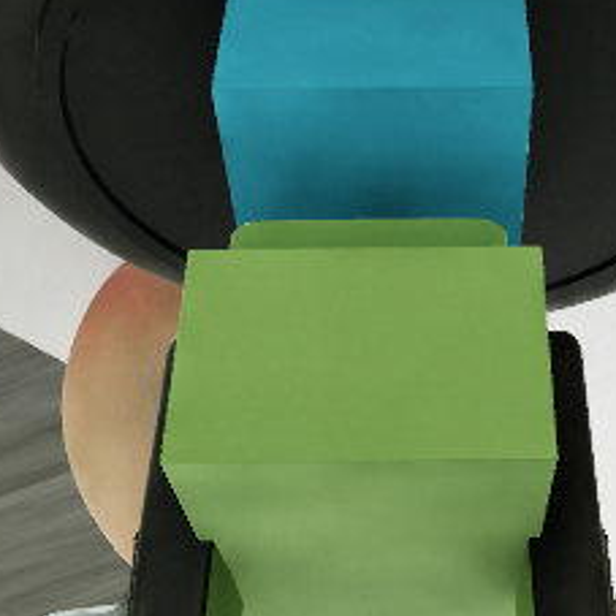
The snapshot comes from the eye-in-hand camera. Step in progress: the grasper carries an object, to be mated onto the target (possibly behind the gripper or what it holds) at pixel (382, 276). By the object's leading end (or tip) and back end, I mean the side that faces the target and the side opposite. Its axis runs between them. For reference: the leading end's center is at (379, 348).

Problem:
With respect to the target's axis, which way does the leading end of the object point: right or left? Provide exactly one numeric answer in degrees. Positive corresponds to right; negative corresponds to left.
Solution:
-1

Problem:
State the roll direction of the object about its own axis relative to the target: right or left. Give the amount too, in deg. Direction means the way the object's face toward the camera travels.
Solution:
0°

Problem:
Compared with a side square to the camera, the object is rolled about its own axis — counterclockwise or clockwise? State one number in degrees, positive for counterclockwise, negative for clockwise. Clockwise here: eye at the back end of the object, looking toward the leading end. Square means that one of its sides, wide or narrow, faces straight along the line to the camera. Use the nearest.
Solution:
3

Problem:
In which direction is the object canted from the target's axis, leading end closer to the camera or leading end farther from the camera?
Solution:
closer

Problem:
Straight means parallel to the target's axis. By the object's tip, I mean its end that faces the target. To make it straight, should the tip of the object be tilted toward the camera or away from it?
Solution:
The tip should be tilted 7° away from the camera.

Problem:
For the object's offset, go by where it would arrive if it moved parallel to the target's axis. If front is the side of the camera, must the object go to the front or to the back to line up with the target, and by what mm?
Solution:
To the front, 1.8 mm.

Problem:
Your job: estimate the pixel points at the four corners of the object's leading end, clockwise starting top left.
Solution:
(227, 218), (508, 215), (488, 442), (286, 444)

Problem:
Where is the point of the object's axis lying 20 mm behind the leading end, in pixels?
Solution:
(375, 533)

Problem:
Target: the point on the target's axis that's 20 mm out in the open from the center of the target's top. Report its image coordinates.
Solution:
(378, 436)

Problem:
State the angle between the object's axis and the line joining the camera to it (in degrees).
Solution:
66°

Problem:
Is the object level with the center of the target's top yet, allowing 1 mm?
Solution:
no

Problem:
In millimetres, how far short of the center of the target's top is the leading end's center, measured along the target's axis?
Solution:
8.5 mm

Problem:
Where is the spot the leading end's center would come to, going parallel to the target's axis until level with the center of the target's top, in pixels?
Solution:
(381, 284)

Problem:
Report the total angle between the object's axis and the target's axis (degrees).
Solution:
7°
